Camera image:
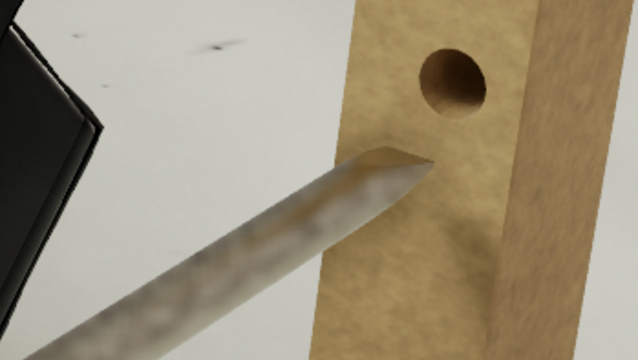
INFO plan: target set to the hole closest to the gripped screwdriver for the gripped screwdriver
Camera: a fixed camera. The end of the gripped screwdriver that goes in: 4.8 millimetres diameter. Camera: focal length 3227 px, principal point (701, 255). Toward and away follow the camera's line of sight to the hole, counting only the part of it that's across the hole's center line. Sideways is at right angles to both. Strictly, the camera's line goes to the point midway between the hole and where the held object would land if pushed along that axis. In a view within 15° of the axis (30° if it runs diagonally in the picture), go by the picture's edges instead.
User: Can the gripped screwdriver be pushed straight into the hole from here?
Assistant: Not yet. Shift the gripped screwdriver 3.0 mm up in the image and 3.5 mm toward the camera. Then slide it straight in.
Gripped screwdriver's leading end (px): (410, 157)
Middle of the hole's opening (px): (452, 84)
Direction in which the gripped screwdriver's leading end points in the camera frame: [0.38, -0.32, 0.87]
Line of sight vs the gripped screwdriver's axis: 33°
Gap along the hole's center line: 5.4 mm
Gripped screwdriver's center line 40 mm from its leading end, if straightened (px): (137, 335)
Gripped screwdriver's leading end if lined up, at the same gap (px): (421, 103)
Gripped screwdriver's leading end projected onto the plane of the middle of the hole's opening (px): (441, 136)
